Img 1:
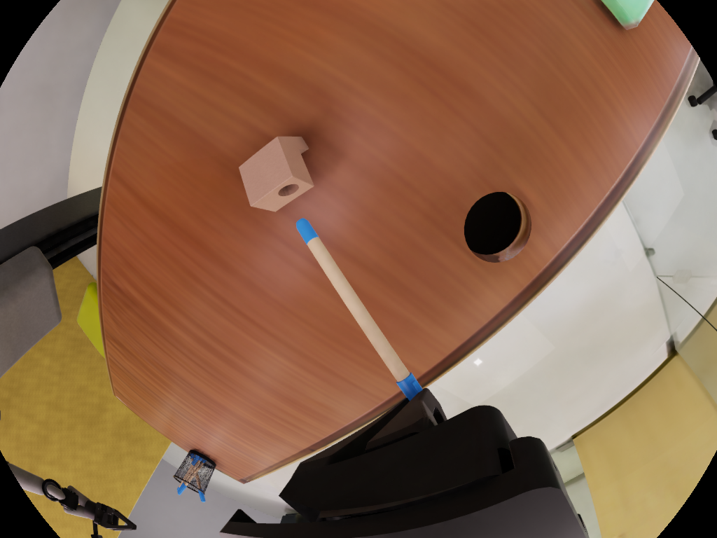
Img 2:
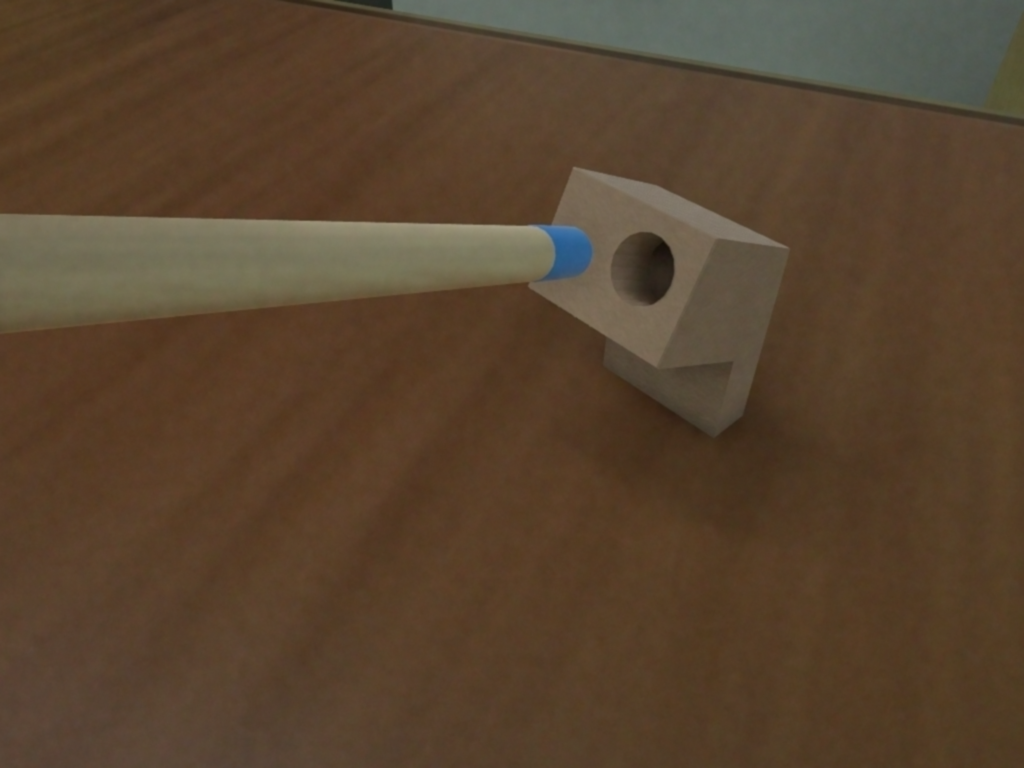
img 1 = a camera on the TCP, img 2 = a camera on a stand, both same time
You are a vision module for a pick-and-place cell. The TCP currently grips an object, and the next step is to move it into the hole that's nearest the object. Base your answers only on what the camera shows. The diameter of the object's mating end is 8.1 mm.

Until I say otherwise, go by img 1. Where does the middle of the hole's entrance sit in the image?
(288, 190)

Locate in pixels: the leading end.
(300, 221)

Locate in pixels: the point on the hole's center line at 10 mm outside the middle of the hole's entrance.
(293, 204)

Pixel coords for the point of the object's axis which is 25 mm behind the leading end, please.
(322, 256)

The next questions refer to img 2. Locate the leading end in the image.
(575, 252)

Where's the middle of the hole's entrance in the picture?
(641, 269)

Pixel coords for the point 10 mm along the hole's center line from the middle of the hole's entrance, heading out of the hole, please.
(610, 267)

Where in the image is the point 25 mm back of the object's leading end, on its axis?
(492, 255)

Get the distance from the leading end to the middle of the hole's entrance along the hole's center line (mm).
22.9

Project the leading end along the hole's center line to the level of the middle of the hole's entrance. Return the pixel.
(652, 259)

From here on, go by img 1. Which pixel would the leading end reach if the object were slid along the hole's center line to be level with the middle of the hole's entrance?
(287, 188)

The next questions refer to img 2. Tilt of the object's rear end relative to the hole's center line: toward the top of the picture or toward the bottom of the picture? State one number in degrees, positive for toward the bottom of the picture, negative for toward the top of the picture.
3.3

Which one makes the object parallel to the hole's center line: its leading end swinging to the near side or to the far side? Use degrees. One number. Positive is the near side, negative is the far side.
10.9

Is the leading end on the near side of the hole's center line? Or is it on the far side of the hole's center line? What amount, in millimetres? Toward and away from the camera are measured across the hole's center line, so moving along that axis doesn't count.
2.0 mm to the near side

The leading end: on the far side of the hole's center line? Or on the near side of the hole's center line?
Near side

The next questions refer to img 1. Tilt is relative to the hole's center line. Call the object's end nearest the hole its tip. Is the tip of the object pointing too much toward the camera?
No

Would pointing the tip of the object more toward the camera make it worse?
No

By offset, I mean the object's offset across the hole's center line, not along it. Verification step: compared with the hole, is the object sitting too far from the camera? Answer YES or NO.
NO

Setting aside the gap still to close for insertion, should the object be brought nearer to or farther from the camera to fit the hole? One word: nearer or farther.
farther
